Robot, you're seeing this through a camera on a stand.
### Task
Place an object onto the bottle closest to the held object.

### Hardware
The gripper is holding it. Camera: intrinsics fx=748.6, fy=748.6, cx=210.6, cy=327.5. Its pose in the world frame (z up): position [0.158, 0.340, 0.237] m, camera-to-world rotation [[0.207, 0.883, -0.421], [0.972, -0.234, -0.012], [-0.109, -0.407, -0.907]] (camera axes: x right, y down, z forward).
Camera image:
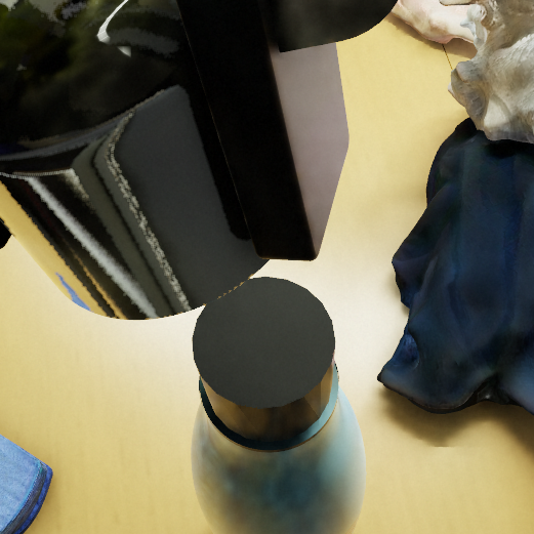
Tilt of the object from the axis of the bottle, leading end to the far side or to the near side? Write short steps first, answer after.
Leading end at (170, 203)
30 mm back along its center line: (68, 23)
If it were straight, that would be at (124, 41)
The difference has a component of 36.6 px to the far side
At about 6.97 px/mm, that's 36.6 / 6.97 = 5.3 mm
Its top leans asin(5.3 / 30) = 10° that way, so its leading end points to the near side
Answer: Near side
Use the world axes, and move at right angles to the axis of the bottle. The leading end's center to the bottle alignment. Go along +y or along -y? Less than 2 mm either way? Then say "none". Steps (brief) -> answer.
Move right ≈ 11.3 mm, along [0.05, 1.00, 0.00]
Move to the far side ≈ 9.0 mm, along [-1.00, 0.05, 0.00]
y: 11.3 × 1.0 + 9.0 × 0.05 = 11.8 mm
Answer: +y
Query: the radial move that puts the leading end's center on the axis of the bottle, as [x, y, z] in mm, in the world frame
[-8.5, 11.7, 0.0]
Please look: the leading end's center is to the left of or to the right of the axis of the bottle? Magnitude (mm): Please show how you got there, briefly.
Leading end at (170, 203), bottle at (262, 339)
Gap along the axis ≈ 74.4 mm
Pushed straight on, it lands at (222, 384)
Its miss has a component of 48.6 px left
Scale that way ≈ 4.31 px/mm
Offset = 48.6 / 4.31 = 11.3 mm
Answer: Left, 11.3 mm
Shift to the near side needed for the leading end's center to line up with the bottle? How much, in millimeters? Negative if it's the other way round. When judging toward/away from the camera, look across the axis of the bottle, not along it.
-9.0
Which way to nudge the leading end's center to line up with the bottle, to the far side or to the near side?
Far side
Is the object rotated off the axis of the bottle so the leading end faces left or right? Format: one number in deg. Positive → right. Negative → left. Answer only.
+11
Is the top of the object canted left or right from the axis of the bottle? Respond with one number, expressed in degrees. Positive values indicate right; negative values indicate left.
-11
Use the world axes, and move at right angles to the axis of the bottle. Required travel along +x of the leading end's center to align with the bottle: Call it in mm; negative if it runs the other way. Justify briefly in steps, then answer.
Move right ≈ 11.3 mm, along [0.05, 1.00, 0.00]
Move to the far side ≈ 9.0 mm, along [-1.00, 0.05, 0.00]
x: 11.3 × 0.05 + 9.0 × -1.0 = -8.4 mm
Answer: -8.4
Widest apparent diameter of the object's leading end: 280 px
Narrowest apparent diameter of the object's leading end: 195 px
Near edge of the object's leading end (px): (182, 316)
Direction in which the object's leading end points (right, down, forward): [0.32, 0.51, 0.80]
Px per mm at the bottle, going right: 4.3
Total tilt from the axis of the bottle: 15 degrees
